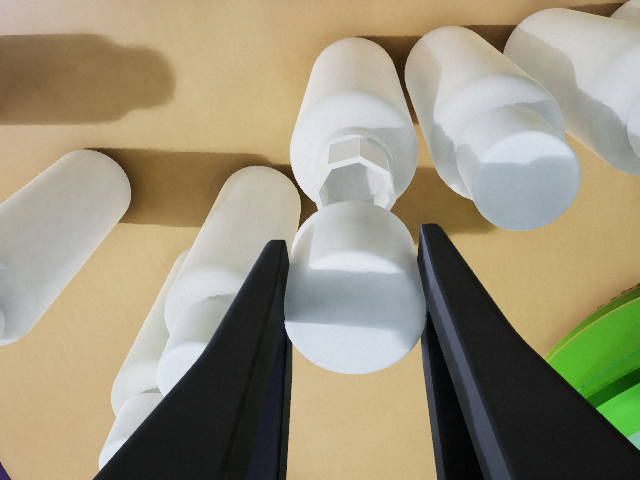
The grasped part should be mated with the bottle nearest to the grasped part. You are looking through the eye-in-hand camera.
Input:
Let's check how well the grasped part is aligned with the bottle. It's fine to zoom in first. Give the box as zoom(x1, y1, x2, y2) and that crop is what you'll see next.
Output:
zoom(210, 100, 480, 370)
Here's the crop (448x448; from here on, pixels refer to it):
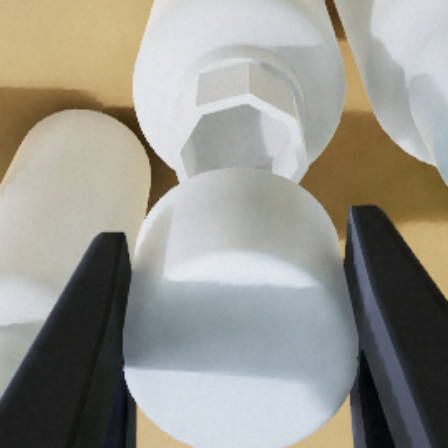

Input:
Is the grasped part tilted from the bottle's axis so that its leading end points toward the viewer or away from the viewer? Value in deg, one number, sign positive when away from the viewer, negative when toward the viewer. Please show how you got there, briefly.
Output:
Leading end at (237, 261)
20 mm back along its center line: (239, 348)
If it were straight, that would be at (237, 351)
The difference has a component of 3.3 px toward the viewer
At about 8.04 px/mm, that's 3.3 / 8.04 = 0.4 mm
Its tail end leans asin(0.4 / 20) = 1° that way, so its leading end points away from the viewer
Final answer: 1

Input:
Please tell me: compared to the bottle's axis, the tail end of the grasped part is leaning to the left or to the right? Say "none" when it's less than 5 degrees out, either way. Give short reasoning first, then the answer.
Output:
Leading end at (237, 261)
20 mm back along its center line: (239, 348)
If it were straight, that would be at (237, 351)
The difference has a component of 2.1 px to the right
At about 9.56 px/mm, that's 2.1 / 9.56 = 0.2 mm
Its tail end leans asin(0.2 / 20) = 1° that way, so its leading end points to the left
Final answer: none

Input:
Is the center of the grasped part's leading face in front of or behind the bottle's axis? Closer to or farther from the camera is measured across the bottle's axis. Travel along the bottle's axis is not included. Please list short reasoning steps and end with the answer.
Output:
Leading end at (237, 261), bottle at (239, 159)
Gap along the axis ≈ 25.5 mm
Pushed straight on, it lands at (237, 178)
Its miss has a component of 18.9 px away from the viewer
Scale that way ≈ 6.39 px/mm
Offset = 18.9 / 6.39 = 3.0 mm
Final answer: Behind

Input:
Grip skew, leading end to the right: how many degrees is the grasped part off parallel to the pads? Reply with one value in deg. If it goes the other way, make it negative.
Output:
0
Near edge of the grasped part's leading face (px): (237, 165)
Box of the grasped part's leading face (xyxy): [135, 165, 340, 349]
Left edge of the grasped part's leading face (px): (134, 261)
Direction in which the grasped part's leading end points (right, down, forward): [0.04, -0.43, 0.90]
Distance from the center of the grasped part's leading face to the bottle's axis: 3.0 mm
